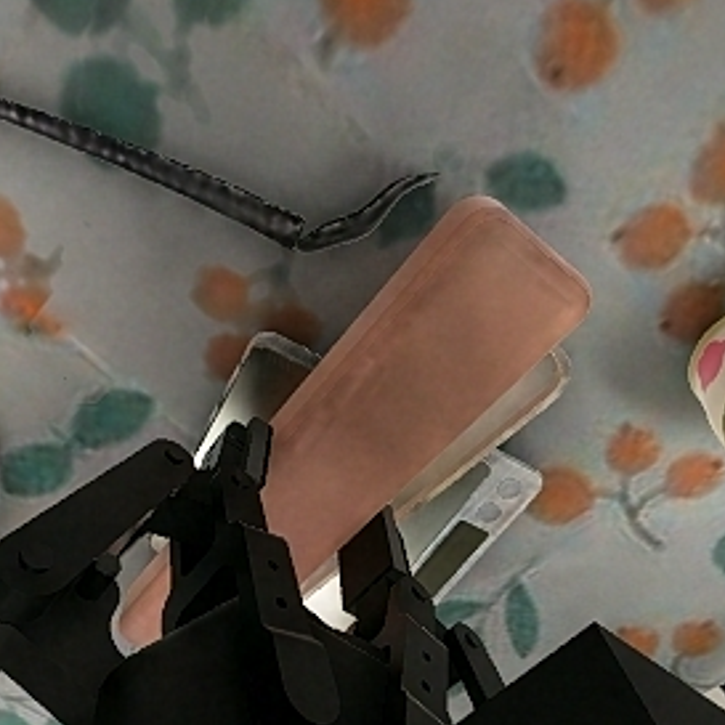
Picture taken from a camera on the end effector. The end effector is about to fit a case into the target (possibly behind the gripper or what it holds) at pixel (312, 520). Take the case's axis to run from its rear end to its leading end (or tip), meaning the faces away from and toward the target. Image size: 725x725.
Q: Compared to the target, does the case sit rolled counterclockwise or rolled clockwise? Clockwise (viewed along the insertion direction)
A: Counterclockwise
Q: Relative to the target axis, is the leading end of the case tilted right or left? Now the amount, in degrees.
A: 1 degree right
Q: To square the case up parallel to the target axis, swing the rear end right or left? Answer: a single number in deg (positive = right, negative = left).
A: 1
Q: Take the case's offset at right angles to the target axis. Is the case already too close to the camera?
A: Yes
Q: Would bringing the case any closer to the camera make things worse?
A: Yes
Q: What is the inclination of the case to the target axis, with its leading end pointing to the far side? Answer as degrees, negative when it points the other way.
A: -2
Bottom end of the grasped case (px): [311, 468]
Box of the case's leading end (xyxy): [119, 180, 587, 646]
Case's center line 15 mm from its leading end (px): [309, 495]
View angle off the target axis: 38 degrees
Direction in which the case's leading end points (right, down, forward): [0.06, -0.47, 0.88]
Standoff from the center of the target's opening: 4.4 mm
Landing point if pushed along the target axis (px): [311, 462]
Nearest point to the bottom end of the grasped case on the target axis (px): [312, 528]
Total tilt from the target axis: 2 degrees
